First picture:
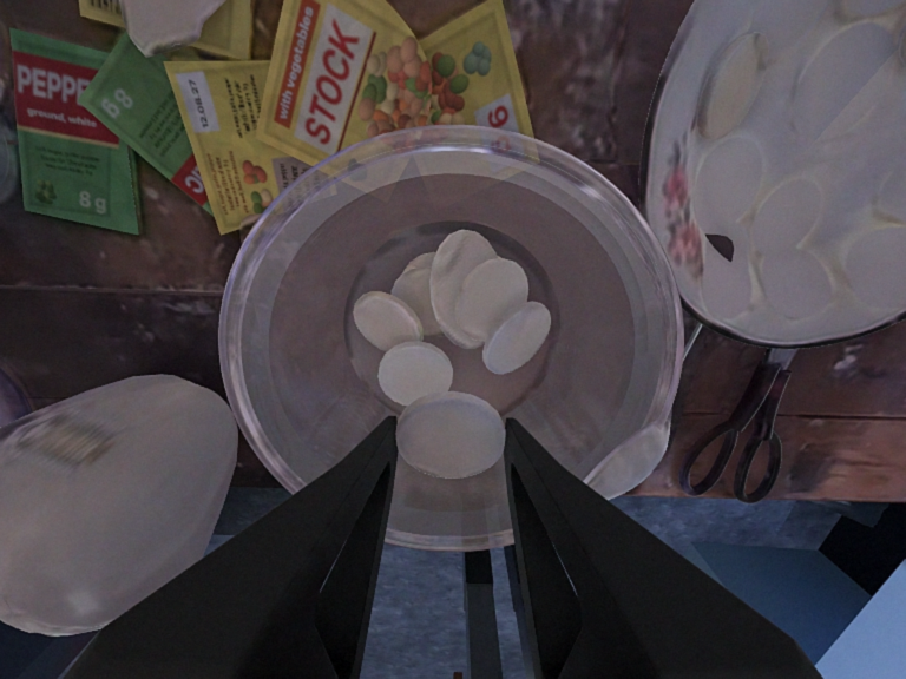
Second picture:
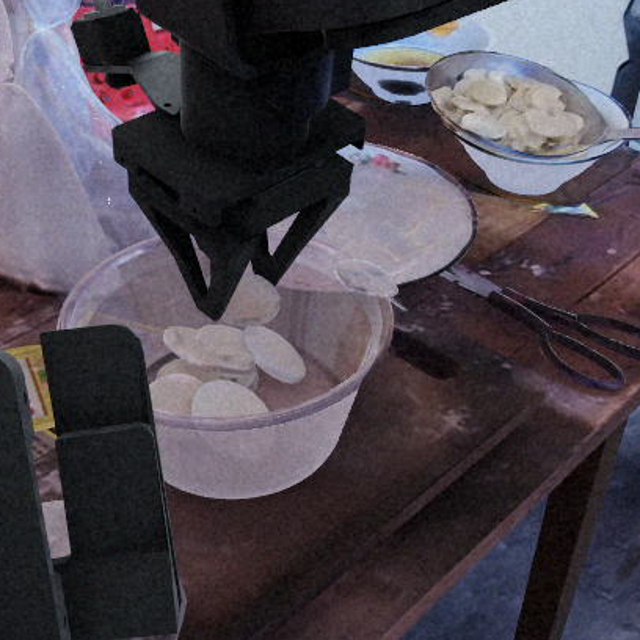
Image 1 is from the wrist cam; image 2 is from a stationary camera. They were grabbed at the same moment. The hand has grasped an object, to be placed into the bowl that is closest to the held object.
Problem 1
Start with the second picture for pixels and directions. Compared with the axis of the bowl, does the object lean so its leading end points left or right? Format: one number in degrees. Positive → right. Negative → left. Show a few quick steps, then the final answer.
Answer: Leading end at (240, 301)
10 mm back along its center line: (242, 287)
If it were straight, that would be at (239, 285)
The difference has a component of 2.8 px right
At about 1.94 px/mm, that's 2.8 / 1.94 = 1.4 mm
Its rear end leans asin(1.4 / 10) = 8° that way, so its leading end points left
Answer: -8

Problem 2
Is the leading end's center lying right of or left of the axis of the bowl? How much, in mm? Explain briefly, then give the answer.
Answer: Leading end at (240, 301), bowl at (228, 312)
Gap along the axis ≈ 12.4 mm
Pushed straight in, it lands at (241, 320)
Its miss has a component of 12.2 px right
Scale that way ≈ 1.87 px/mm
Offset = 12.2 / 1.87 = 6.5 mm
Answer: right, 6.5 mm

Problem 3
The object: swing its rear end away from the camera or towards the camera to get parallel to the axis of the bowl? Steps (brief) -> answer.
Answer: If it were straight, the object would be seen about 55° from end-on
It's seen about 47° from end-on
Its rear end leans 55 - 47 = 8° towards the camera, so its leading end points away from the camera
Answer: away

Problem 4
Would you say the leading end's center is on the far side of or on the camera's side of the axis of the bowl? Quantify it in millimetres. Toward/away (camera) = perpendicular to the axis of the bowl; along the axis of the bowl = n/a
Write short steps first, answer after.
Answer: The second picture: leading end at (240, 301), bowl at (228, 312)
The first picture: leading end at (450, 432), bowl at (452, 390)
Let g be the gap along the axis, d the offset away from the second picture's camera, and s the offset to the right in the second picture
s ≈ 6.5 mm
In the second picture it looks 5.3 mm out along the axis: 0.81 g + 0.59 d = 5.3
In the first picture it looks 15.1 mm out along the axis: 0.49 g - 0.64 d + 0.59 s = 15.1
Solving: g = 12.4 mm, d = -8.1 mm
Answer: camera's side, 8.1 mm
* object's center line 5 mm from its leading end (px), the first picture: (451, 443)
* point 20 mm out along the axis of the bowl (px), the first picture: (452, 420)
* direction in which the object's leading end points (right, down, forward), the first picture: [-0.02, -0.51, 0.86]
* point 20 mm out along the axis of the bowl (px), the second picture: (226, 281)
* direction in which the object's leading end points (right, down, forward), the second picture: [-0.23, 0.62, 0.75]
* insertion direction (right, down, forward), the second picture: [-0.06, 0.72, 0.70]
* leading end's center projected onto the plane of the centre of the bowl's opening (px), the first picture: (451, 413)
